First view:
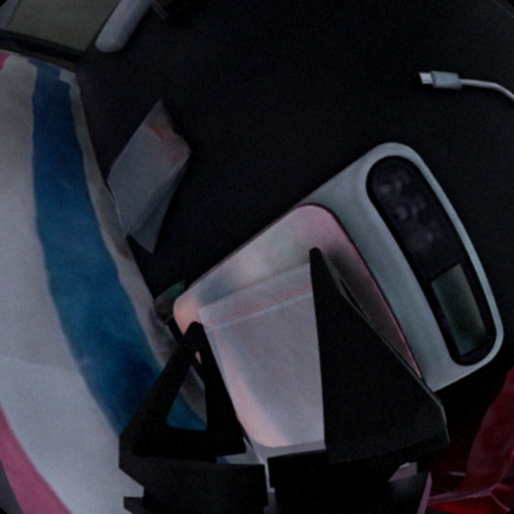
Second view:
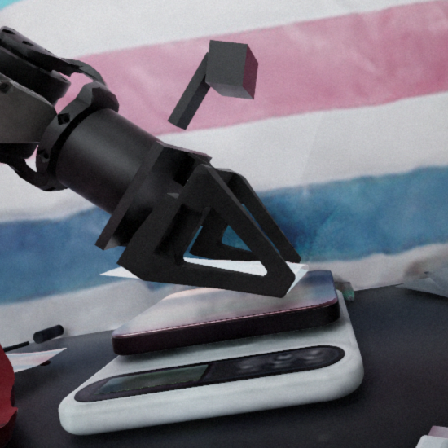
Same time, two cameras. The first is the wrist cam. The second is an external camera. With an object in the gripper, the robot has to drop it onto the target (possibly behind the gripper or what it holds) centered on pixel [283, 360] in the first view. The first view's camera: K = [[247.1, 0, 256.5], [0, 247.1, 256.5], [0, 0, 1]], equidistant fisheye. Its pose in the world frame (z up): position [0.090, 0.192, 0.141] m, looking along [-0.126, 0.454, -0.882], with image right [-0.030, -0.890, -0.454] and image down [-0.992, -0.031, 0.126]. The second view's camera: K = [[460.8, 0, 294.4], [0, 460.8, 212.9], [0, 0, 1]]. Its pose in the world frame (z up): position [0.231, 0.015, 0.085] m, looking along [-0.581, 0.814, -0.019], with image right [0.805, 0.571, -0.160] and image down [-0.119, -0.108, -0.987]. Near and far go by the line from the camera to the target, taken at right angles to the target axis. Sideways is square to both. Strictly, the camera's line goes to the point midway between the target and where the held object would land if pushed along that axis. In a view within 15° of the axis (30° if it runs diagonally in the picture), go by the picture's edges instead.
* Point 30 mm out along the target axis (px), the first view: (258, 391)
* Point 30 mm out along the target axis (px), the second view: (230, 251)
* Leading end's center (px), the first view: (292, 389)
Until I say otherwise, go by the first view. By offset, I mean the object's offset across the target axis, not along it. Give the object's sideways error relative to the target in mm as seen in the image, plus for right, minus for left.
+12.2 mm
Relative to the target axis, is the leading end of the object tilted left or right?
Right
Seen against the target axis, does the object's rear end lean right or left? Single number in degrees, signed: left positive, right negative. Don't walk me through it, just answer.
11
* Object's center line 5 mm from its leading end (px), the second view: (217, 264)
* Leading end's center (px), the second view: (216, 272)
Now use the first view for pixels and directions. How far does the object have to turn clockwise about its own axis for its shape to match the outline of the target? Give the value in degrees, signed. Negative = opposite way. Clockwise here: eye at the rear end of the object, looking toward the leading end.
-1
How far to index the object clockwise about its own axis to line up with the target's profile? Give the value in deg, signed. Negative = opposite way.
-1
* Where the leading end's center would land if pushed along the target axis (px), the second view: (221, 300)
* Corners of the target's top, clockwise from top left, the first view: (166, 305), (317, 190), (434, 407), (259, 449)
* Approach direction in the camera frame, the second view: [0.16, 0.99, 0.02]
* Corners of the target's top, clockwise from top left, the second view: (100, 338), (172, 292), (330, 267), (339, 302)
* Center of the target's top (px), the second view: (238, 296)
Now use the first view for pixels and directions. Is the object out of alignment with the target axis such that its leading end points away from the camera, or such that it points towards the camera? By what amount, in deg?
9 deg away
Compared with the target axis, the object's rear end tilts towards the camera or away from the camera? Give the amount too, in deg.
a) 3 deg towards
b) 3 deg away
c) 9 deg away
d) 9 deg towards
d
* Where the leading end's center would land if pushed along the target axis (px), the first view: (304, 369)
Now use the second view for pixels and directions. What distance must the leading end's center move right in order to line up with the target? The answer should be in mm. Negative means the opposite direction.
10.9
